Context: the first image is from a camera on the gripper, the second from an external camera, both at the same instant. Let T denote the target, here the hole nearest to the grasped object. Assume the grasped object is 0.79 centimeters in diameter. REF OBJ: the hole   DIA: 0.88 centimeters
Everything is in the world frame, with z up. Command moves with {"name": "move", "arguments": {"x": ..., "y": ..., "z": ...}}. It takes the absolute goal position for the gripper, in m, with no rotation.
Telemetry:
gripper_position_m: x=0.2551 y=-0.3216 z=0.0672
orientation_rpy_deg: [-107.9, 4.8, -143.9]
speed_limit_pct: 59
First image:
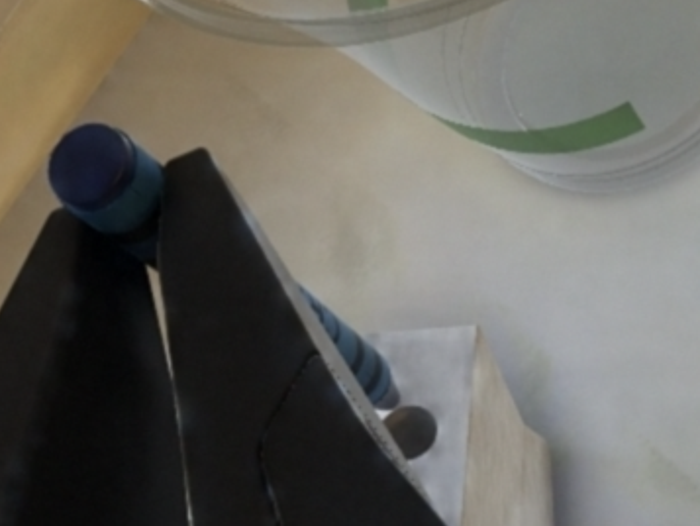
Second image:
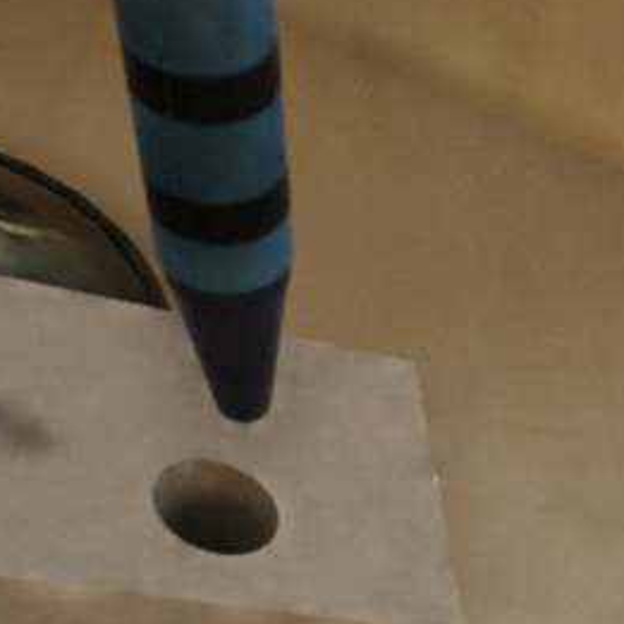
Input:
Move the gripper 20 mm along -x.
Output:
{"name": "move", "arguments": {"x": 0.2351, "y": -0.3216, "z": 0.0672}}
